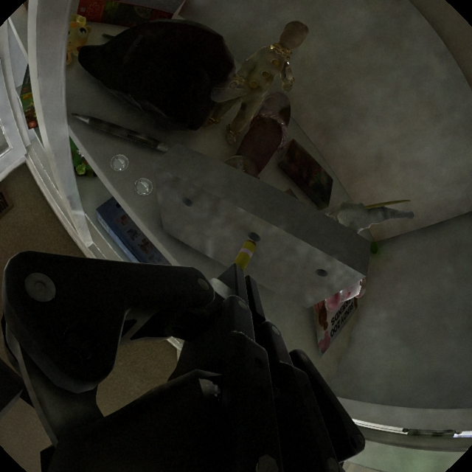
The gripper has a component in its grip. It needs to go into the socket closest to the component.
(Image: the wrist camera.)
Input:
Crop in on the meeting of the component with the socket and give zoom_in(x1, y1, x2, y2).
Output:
zoom_in(220, 190, 320, 290)
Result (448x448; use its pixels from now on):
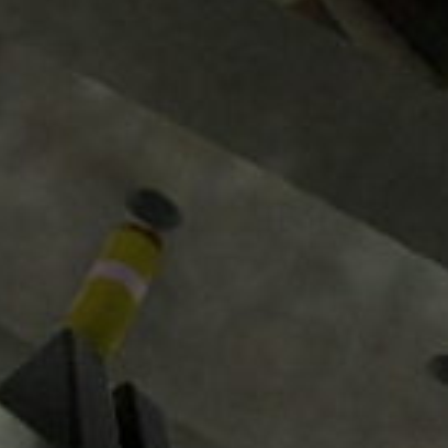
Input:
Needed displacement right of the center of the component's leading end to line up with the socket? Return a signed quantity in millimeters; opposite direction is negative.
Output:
0
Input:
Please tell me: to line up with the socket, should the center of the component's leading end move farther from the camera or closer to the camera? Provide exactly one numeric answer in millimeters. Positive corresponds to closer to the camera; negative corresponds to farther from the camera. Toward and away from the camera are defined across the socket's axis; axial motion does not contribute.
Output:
0
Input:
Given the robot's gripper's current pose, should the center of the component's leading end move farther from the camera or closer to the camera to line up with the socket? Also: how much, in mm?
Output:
0 mm
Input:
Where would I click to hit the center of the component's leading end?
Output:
(139, 239)
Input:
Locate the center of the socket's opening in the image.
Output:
(153, 209)
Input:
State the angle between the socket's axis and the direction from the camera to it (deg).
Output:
56°
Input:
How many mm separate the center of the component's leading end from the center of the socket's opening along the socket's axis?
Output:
6 mm
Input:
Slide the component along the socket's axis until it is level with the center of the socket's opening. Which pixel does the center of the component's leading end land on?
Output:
(155, 211)
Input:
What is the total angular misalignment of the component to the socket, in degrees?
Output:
6°
